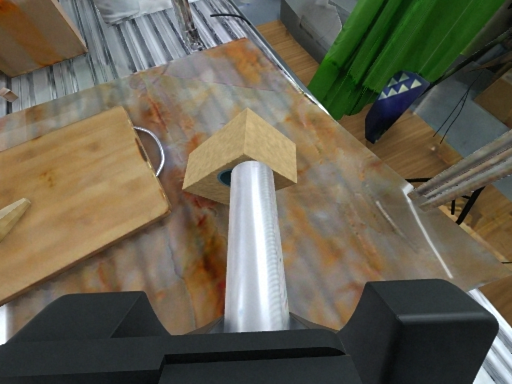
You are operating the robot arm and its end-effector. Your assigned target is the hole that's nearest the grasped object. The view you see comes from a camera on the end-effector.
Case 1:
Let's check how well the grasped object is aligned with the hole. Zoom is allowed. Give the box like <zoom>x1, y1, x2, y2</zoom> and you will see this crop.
<zoom>140, 124, 400, 384</zoom>
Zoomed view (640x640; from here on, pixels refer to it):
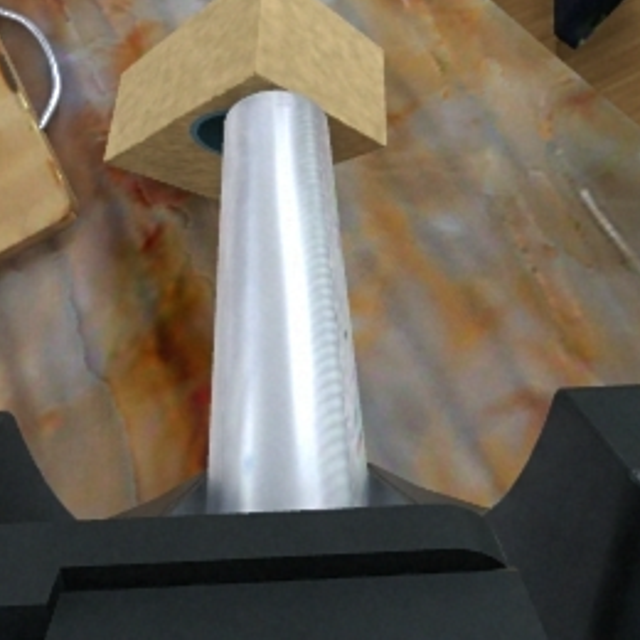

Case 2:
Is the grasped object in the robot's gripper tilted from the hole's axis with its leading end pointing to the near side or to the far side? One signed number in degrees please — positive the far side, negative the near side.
12

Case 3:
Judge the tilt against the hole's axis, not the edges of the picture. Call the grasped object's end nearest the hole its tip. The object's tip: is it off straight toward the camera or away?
Away, by 12°.

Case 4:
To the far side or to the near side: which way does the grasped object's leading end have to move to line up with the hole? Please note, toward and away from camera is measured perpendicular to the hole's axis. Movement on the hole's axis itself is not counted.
Far side

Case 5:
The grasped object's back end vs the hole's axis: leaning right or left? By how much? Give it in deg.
Right, 4 degrees

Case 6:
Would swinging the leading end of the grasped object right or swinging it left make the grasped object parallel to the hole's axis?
Right
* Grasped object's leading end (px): (276, 125)
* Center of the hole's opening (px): (243, 137)
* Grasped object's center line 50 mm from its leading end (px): (279, 236)
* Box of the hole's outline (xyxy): [197, 113, 290, 156]
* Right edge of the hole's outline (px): (290, 140)
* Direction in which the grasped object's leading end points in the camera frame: [-0.04, -0.81, 0.58]
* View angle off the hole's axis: 63 degrees
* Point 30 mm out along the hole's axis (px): (238, 199)
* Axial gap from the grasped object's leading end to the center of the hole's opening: 6 mm
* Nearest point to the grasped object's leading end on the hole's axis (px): (242, 149)
